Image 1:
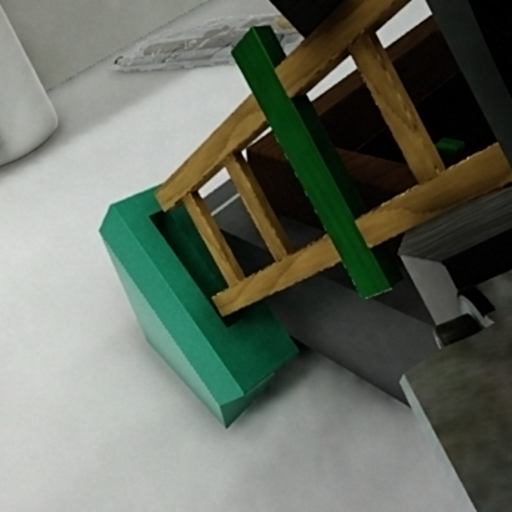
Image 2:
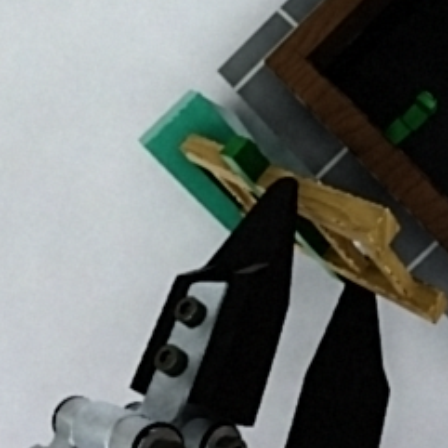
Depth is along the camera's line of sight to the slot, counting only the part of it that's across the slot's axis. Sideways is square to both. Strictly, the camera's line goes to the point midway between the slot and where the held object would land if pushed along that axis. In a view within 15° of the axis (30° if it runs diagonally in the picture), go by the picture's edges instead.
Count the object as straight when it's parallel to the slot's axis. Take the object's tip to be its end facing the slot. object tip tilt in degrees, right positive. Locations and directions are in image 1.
-10
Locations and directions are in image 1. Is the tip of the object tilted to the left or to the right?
The tip is tilted to the left.
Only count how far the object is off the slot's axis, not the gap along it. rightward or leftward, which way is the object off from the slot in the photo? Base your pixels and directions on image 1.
leftward
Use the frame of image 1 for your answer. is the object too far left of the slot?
yes
